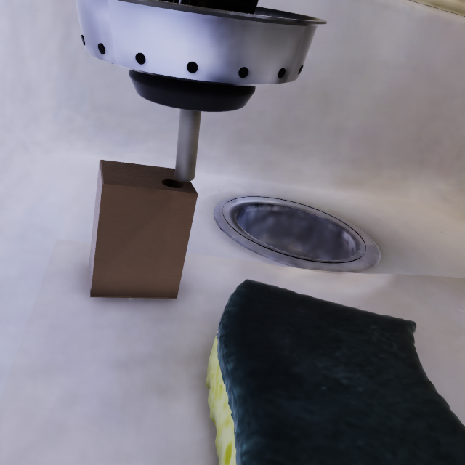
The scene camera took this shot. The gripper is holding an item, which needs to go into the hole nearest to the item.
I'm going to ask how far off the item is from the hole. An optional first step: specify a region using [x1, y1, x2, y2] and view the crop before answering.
[110, 80, 240, 210]
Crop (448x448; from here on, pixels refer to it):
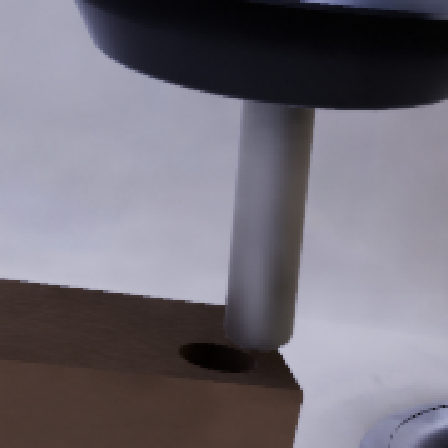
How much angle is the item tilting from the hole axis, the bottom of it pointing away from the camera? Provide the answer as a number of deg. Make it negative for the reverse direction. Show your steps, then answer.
If it were straight, the item would be seen about 72° from end-on
It's seen about 67° from end-on
Its upper end leans 72 - 67 = 5° nearer to the camera, so its bottom points further from the camera
So: 5
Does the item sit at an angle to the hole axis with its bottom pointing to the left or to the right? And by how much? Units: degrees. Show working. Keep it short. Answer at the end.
Bottom at (257, 342)
30 mm back along its center line: (281, 72)
If it were straight, that would be at (307, 72)
The difference has a component of 25.9 px to the left
At about 9.73 px/mm, that's 25.9 / 9.73 = 2.7 mm
Its upper end leans asin(2.7 / 30) = 5° that way, so its bottom points to the right
So: 5° right
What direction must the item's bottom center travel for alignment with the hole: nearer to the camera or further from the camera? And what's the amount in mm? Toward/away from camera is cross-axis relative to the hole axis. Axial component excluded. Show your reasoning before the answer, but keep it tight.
Bottom at (257, 342), hole at (218, 357)
Gap along the axis ≈ 2.1 mm
Pushed straight in, it lands at (254, 359)
Its miss has a component of 4.9 px further from the camera
Scale that way ≈ 2.91 px/mm
Offset = 4.9 / 2.91 = 1.7 mm
So: 1.7 mm nearer
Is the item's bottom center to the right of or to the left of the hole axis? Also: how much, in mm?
4.0 mm right
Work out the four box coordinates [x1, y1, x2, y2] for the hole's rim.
[178, 342, 257, 372]
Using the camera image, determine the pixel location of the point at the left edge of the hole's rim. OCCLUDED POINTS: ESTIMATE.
(178, 349)
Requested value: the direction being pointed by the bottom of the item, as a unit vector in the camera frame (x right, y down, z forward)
[-0.13, 0.87, 0.48]
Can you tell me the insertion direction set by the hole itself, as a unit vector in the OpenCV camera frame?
[-0.22, 0.89, 0.40]
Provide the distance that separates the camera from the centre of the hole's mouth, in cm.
17.2 cm
